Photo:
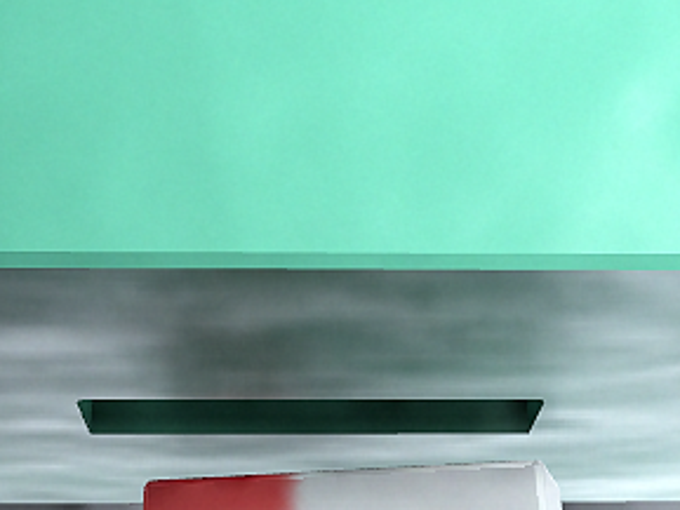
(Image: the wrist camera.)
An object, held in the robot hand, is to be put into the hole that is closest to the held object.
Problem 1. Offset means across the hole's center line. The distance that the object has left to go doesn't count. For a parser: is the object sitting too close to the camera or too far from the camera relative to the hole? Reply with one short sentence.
It is too far from the camera.
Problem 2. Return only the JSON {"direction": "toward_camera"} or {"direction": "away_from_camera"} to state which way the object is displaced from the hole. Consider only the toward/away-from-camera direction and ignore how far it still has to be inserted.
{"direction": "away_from_camera"}
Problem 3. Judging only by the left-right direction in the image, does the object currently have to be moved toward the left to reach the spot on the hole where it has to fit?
Yes
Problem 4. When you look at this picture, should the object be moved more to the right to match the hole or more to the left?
left
